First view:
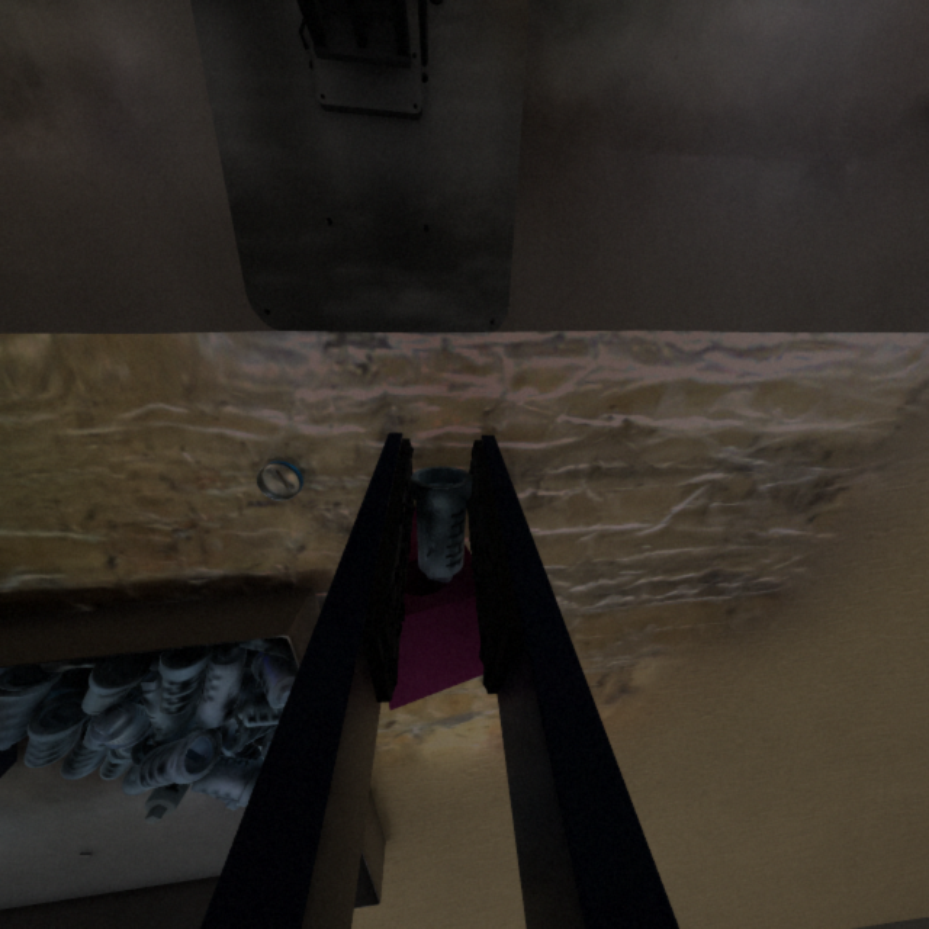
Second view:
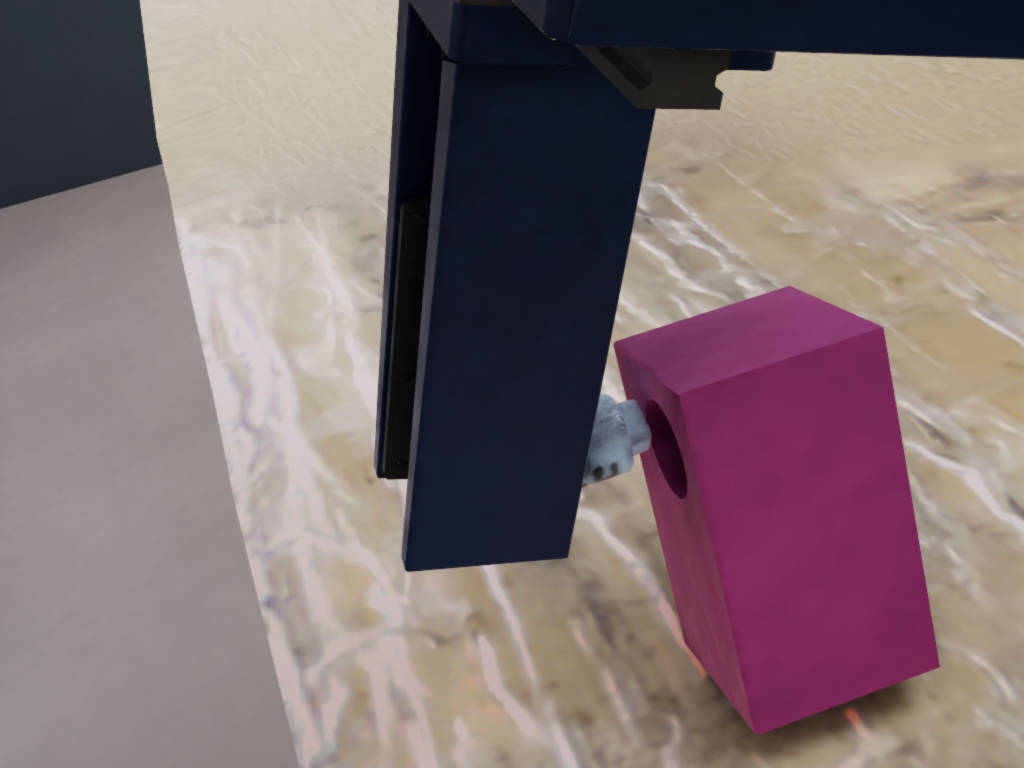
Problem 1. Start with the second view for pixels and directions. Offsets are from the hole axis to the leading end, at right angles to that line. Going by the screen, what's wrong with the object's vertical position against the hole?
It's high

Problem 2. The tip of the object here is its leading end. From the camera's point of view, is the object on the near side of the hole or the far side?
The far side.

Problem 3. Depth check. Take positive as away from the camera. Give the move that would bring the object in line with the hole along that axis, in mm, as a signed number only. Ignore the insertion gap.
-3

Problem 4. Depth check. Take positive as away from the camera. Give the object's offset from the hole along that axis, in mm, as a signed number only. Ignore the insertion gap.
+3
